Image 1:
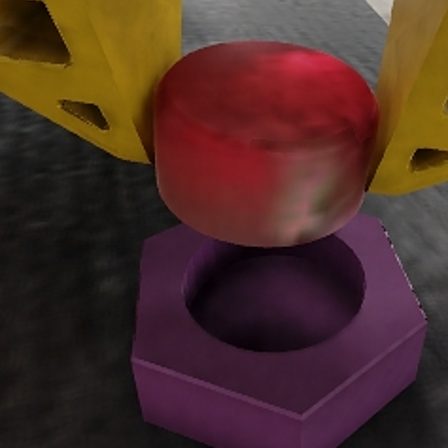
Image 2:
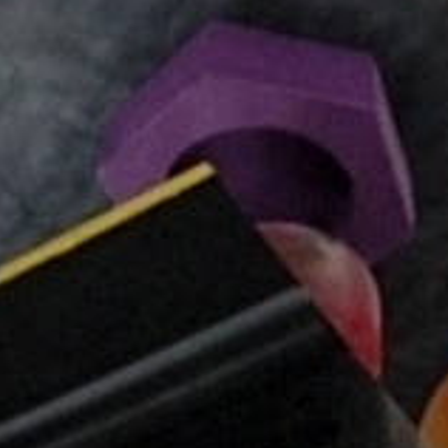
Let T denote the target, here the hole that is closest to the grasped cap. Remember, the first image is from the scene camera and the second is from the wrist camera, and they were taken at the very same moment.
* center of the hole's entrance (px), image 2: (258, 204)
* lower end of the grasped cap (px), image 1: (262, 178)
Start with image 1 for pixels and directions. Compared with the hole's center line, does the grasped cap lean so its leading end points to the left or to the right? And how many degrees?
left, 5°
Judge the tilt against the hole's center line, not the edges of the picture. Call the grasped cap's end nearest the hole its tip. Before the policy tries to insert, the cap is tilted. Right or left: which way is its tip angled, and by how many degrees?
Left, 5 degrees
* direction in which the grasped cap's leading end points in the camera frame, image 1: [-0.13, 0.80, 0.58]
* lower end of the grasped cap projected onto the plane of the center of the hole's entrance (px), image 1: (264, 289)
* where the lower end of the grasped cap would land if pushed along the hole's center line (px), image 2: (279, 203)
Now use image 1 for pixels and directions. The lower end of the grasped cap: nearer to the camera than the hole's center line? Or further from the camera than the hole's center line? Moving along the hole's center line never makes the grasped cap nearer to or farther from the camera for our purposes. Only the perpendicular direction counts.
nearer
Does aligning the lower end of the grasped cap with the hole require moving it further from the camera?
yes
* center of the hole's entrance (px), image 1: (275, 276)
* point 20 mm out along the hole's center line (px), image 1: (275, 190)
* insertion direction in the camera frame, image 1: [-0.04, 0.84, 0.54]
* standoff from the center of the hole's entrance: 25 mm
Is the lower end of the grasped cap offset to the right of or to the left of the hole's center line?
left
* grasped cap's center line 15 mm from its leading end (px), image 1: (270, 96)
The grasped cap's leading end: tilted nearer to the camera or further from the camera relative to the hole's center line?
further
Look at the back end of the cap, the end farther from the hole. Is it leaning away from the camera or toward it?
Toward it
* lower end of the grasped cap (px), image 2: (276, 301)
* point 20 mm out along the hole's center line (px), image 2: (254, 282)
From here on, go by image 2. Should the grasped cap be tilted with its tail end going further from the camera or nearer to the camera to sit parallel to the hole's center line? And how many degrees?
further, 6°
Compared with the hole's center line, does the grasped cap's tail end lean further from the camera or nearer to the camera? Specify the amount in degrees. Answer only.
nearer, 6°
